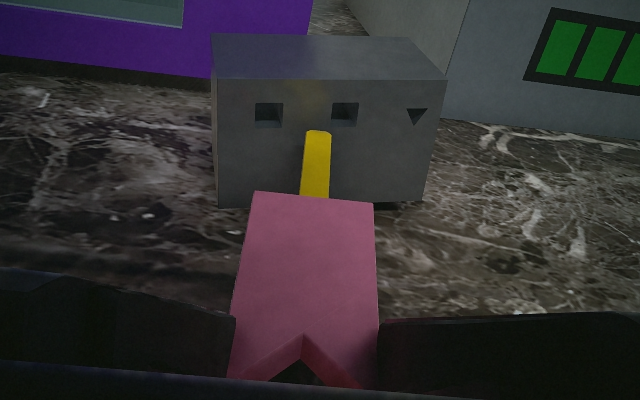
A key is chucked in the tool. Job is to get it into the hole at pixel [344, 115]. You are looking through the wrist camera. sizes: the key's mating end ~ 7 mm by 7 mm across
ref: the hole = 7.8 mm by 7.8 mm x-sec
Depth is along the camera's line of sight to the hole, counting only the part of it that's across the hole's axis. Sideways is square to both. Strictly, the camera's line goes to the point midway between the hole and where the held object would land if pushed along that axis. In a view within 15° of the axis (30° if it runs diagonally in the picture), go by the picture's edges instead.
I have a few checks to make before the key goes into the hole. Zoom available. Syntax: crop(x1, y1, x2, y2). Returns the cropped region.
crop(230, 90, 370, 230)
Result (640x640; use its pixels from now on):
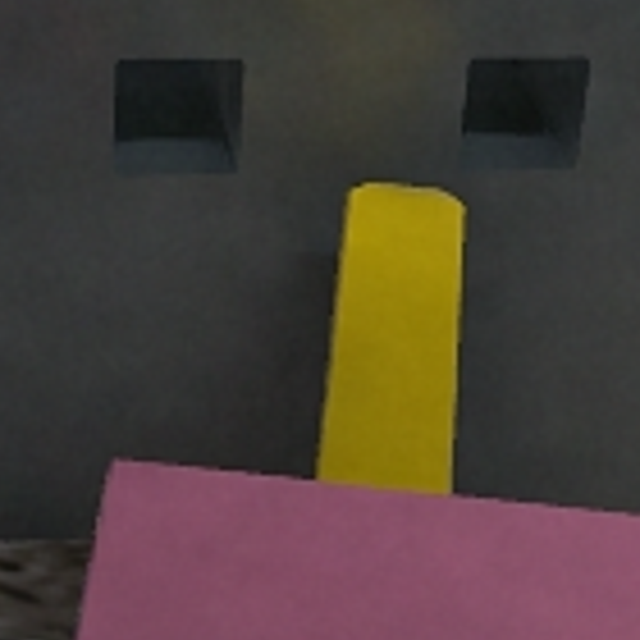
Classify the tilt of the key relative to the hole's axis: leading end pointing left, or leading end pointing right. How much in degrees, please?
right, 14 deg
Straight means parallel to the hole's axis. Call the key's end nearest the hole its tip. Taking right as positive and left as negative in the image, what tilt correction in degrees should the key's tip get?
-14°
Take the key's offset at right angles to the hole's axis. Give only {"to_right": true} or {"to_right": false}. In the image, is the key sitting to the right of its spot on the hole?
{"to_right": false}
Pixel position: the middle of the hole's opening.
(523, 114)
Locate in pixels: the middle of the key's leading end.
(402, 217)
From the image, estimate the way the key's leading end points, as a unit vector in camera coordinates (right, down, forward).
[0.04, -0.63, 0.78]
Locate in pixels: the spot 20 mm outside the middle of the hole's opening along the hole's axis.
(606, 269)
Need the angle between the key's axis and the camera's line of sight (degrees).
33 deg
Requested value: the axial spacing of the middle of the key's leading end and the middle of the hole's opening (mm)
5.9 mm
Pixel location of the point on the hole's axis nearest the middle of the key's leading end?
(546, 157)
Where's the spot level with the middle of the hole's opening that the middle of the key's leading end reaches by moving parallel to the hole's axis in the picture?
(383, 172)
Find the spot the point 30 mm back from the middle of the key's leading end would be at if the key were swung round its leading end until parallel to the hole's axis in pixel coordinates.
(515, 488)
